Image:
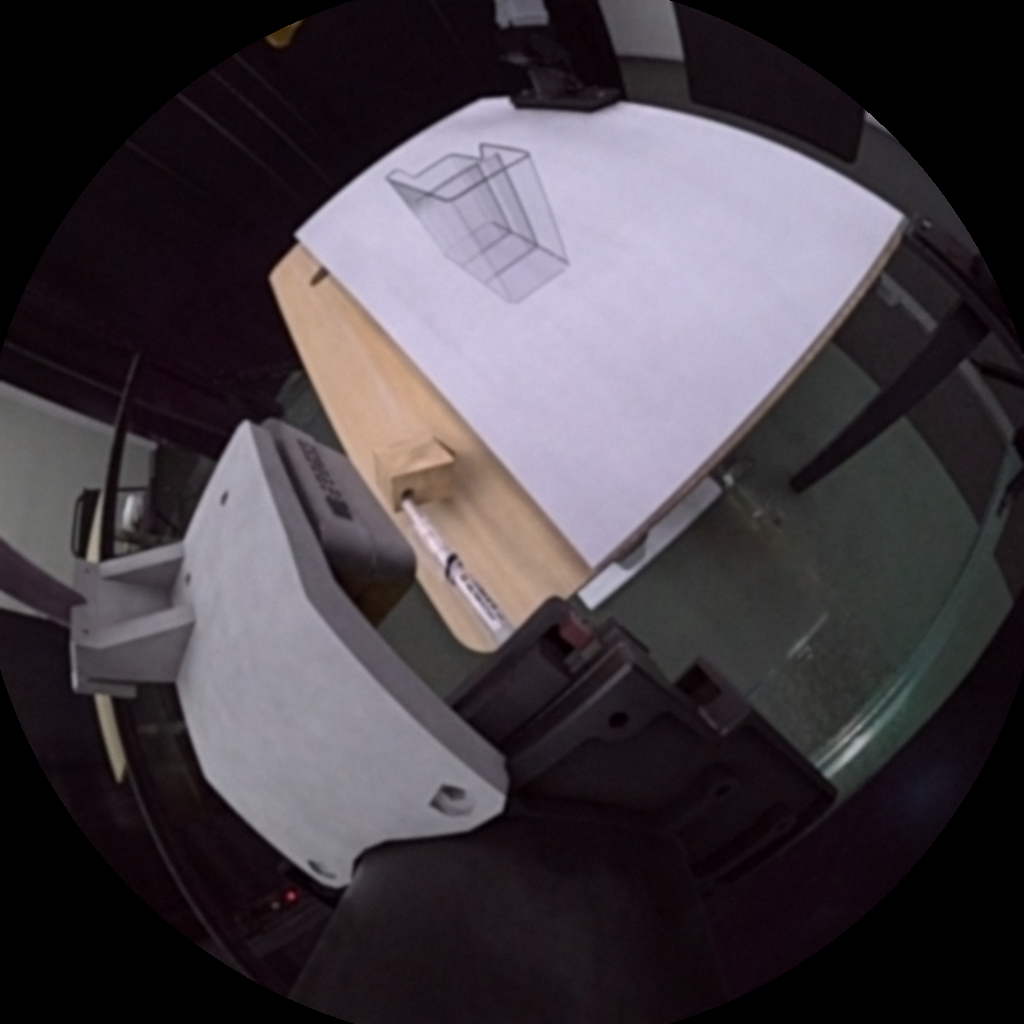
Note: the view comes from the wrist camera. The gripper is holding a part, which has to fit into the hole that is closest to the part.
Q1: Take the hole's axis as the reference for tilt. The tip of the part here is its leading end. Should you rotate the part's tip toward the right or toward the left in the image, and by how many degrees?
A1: Toward the right, 1.6°
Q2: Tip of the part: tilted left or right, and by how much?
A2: Left by 1.6°
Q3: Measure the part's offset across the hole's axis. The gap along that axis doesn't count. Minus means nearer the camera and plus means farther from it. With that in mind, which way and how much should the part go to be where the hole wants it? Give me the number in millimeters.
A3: -2.2 mm
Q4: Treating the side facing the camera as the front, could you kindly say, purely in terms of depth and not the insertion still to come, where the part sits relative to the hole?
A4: Behind it
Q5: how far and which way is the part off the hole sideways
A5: 3.5 mm left
